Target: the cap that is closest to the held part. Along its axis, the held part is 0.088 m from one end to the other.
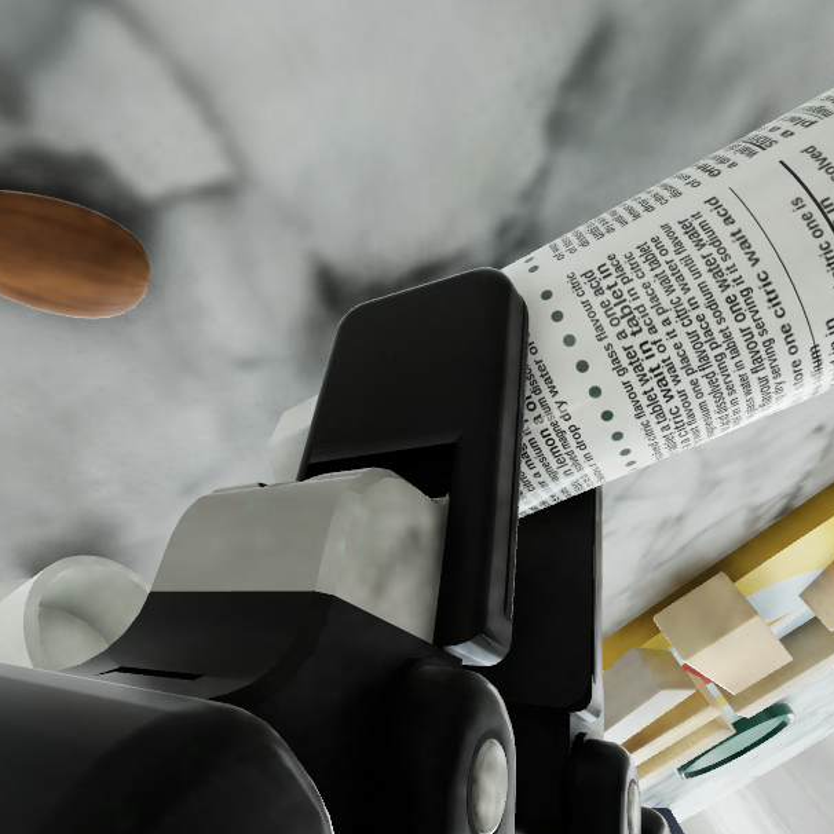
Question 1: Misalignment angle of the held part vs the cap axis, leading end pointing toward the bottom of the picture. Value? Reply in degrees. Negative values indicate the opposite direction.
-10

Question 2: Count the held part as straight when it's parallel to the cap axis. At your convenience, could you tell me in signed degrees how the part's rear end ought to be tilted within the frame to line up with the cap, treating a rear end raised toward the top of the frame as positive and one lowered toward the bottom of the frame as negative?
+10°

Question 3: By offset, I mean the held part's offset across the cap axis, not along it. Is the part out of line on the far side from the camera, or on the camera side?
On the far side from the camera, 2 mm.

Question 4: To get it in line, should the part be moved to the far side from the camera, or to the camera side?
To the camera side, 2 mm.

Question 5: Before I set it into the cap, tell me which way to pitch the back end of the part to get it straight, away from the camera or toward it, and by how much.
Away from the camera by 10°

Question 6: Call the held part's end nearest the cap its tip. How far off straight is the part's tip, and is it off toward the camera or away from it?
10°, away from the camera
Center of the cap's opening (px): (116, 640)
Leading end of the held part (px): (321, 489)
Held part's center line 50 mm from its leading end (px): (671, 321)
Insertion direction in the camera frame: [-0.80, 0.60, 0.11]
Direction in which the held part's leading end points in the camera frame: [-0.86, 0.43, 0.28]
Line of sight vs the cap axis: 52°

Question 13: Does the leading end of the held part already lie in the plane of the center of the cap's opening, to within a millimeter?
No
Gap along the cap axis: 37 mm
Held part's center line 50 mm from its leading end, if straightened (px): (618, 267)
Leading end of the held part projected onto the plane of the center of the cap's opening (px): (123, 636)
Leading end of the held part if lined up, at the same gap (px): (317, 490)
